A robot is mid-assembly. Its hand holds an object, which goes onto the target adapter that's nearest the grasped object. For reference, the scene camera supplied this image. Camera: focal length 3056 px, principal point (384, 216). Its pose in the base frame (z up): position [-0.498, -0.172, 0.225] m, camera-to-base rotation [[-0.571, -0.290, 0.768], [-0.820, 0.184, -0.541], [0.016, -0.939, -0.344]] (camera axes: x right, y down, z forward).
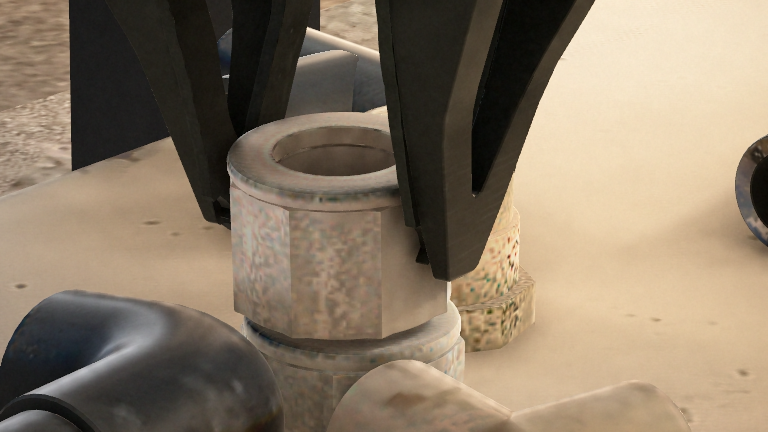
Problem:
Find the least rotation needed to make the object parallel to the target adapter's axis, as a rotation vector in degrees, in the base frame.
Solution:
[3, 2, 0]
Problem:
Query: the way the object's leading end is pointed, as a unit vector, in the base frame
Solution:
[0.03, -0.05, -1.00]
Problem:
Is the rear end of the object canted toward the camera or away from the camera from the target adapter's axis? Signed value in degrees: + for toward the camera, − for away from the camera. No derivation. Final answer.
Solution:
3
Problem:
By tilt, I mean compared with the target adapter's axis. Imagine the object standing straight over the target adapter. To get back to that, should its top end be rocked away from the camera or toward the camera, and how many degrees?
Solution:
Away from the camera, 3 degrees.
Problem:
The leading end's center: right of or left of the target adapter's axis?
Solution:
left
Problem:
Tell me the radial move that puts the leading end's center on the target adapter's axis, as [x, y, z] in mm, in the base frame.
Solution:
[-1.4, -1.1, 0.0]
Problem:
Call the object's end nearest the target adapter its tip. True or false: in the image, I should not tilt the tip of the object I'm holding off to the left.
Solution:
False
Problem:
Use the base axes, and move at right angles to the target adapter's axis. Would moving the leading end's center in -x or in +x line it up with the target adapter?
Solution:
-x
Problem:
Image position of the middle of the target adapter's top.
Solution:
(352, 311)
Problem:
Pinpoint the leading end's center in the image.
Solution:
(342, 294)
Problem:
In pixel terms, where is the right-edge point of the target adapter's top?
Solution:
(461, 312)
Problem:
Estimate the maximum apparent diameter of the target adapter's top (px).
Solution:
217
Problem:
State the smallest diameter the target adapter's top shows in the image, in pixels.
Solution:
80
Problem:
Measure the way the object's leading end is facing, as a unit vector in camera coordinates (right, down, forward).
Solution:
[0.01, 0.92, 0.39]
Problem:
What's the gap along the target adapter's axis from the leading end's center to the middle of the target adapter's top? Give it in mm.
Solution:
3.0 mm
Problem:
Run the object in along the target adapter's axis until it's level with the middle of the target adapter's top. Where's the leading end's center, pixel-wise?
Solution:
(342, 310)
